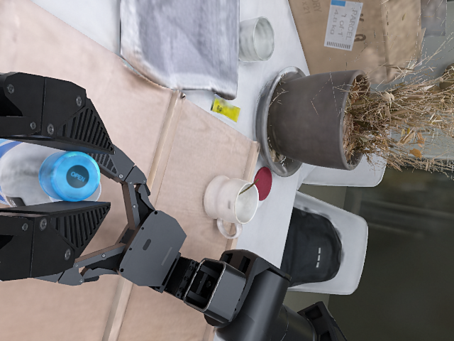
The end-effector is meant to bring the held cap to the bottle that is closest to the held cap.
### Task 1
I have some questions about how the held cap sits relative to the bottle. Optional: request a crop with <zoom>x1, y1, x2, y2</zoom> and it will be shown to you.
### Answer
<zoom>0, 80, 170, 250</zoom>
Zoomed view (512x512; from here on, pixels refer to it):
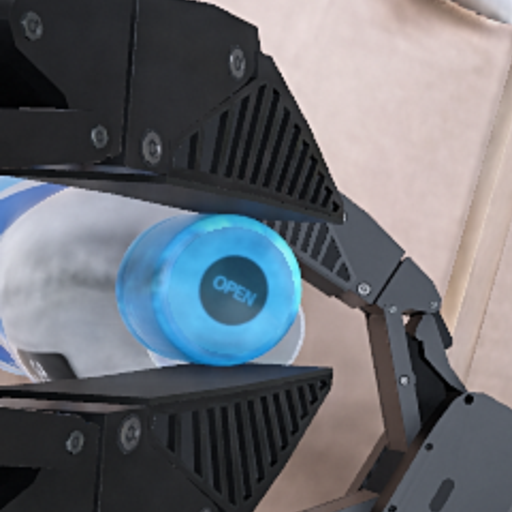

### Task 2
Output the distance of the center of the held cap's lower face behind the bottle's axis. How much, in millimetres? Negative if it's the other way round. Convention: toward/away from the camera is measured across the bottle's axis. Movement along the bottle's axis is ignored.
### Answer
-19.1

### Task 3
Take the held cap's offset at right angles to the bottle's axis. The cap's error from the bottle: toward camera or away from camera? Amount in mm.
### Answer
Toward camera, 19.1 mm.

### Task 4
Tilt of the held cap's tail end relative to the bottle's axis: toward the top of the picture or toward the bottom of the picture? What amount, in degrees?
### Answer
Up, 5°

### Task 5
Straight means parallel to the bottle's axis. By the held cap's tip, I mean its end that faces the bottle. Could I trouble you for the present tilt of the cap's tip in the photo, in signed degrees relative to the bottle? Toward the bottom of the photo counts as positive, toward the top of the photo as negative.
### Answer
+5°

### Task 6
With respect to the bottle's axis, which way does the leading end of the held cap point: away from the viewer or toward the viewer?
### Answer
Away

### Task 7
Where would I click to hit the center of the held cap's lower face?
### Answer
[194, 287]

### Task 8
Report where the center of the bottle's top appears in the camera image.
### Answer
[254, 332]

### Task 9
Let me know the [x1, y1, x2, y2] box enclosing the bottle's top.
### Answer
[200, 278, 304, 387]

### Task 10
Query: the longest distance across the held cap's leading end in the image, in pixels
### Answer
152 px

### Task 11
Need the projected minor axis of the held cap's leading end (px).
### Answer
146 px

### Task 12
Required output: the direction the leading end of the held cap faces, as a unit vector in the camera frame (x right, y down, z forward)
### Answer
[-0.79, -0.02, 0.62]

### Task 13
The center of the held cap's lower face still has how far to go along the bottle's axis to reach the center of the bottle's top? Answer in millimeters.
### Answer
4.2 mm

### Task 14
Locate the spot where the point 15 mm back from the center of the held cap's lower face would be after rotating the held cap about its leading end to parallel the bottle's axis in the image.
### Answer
[230, 297]

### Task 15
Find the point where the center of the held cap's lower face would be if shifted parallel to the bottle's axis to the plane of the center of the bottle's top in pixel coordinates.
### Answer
[184, 284]

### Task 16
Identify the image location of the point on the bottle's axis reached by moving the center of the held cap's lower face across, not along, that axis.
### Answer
[264, 335]
